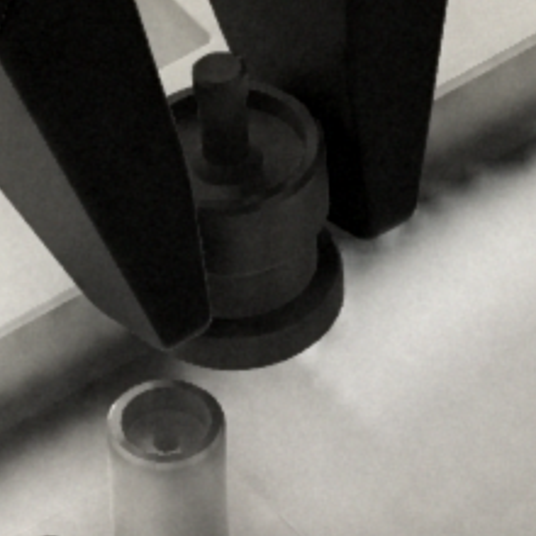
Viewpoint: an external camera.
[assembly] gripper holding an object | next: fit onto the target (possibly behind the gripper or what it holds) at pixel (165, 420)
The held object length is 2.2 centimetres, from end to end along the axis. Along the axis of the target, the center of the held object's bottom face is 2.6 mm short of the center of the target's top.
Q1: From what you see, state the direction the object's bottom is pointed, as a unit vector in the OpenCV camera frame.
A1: [0.07, 0.69, 0.72]

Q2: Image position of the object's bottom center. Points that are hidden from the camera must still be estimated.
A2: [239, 300]

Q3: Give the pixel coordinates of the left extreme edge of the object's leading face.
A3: [133, 307]

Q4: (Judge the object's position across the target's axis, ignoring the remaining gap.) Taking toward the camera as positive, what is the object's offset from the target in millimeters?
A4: -9 mm

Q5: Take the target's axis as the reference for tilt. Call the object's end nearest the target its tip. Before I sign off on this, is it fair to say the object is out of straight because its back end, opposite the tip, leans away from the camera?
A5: Yes

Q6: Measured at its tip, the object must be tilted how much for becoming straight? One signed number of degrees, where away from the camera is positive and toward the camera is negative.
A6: +3.3°

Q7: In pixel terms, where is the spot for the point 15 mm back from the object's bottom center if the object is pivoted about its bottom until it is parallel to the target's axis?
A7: [234, 153]

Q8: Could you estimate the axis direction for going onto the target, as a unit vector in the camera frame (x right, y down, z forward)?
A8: [0.03, 0.65, 0.76]

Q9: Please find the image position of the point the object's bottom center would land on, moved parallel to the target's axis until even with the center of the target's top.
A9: [239, 324]

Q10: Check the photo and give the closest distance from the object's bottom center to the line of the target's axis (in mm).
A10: 10 mm
